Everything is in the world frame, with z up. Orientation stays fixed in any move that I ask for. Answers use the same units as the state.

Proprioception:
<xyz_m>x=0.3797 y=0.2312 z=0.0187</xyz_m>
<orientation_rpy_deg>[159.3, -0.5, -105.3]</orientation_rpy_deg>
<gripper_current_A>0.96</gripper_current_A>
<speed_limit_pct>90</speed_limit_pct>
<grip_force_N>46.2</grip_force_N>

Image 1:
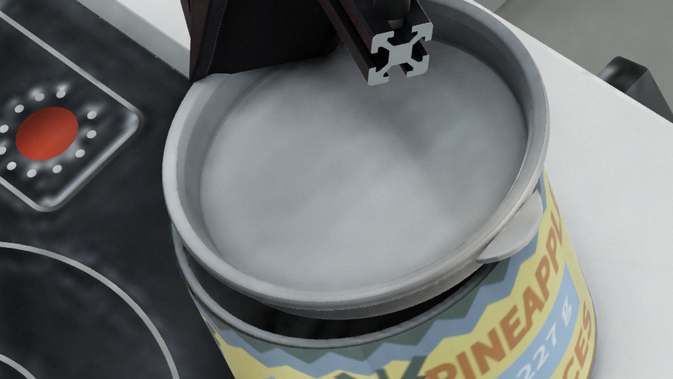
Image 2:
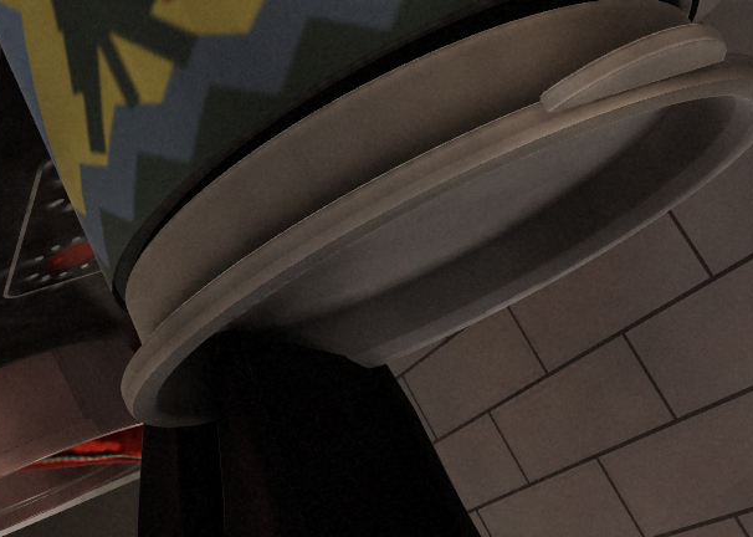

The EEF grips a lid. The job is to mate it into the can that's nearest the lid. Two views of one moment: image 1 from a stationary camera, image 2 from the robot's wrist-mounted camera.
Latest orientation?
[159.3, -0.5, -105.3]
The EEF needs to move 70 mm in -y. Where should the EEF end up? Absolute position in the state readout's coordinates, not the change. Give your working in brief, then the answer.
Now at x=0.3797 y=0.2312 z=0.0187
Move by x=0.0000 y=-0.0700 z=0.0000
x: 0.3797 + 0.0000 = 0.3797
y: 0.2312 - 0.0700 = 0.1612
z: 0.0187 + 0.0000 = 0.0187
=> x=0.3797 y=0.1612 z=0.0187
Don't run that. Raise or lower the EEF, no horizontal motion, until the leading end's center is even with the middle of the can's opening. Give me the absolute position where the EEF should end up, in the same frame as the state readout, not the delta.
x=0.3797 y=0.2312 z=0.0161
